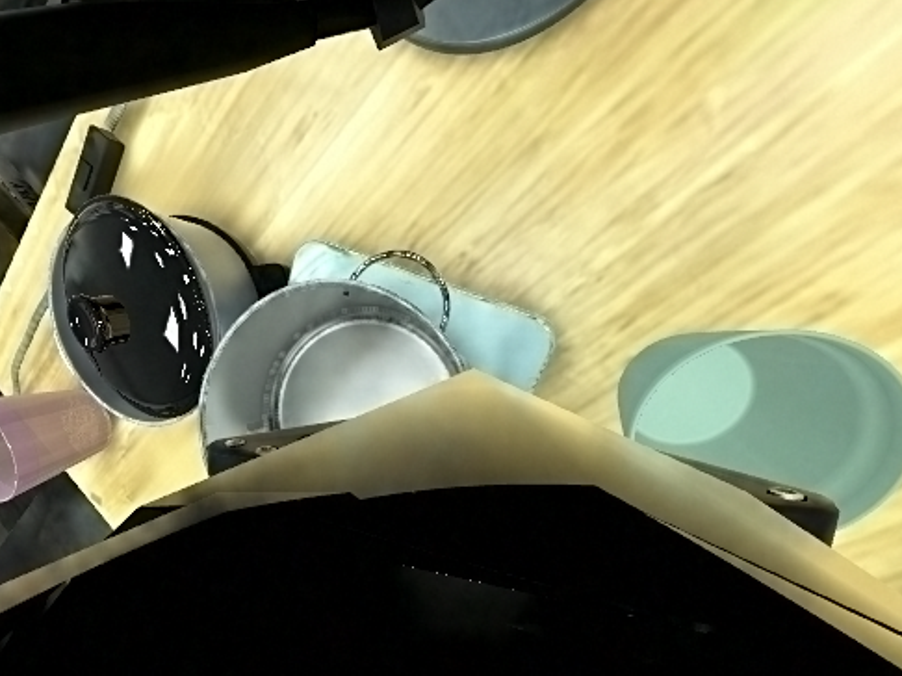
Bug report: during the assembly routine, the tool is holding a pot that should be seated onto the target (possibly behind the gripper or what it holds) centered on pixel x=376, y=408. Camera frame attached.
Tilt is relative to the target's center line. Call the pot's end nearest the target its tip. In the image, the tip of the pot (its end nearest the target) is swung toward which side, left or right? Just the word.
left
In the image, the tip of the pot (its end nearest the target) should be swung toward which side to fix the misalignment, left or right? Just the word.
right
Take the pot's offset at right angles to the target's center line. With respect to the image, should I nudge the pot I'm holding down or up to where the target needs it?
down
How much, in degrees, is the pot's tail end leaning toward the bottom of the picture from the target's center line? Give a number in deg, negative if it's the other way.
-9.4
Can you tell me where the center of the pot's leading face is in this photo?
(364,415)
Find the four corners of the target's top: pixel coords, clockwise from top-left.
(298,233), (564,326), (447,565), (247,464)
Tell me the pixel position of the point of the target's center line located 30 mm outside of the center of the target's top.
(357,423)
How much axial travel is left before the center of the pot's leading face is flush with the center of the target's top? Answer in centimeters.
Can't tell exactly from this far: probably 1.30 to 3.90 cm. A closer look would help.
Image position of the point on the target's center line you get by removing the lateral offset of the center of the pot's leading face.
(364,418)
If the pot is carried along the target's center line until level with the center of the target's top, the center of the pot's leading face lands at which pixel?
(377,405)
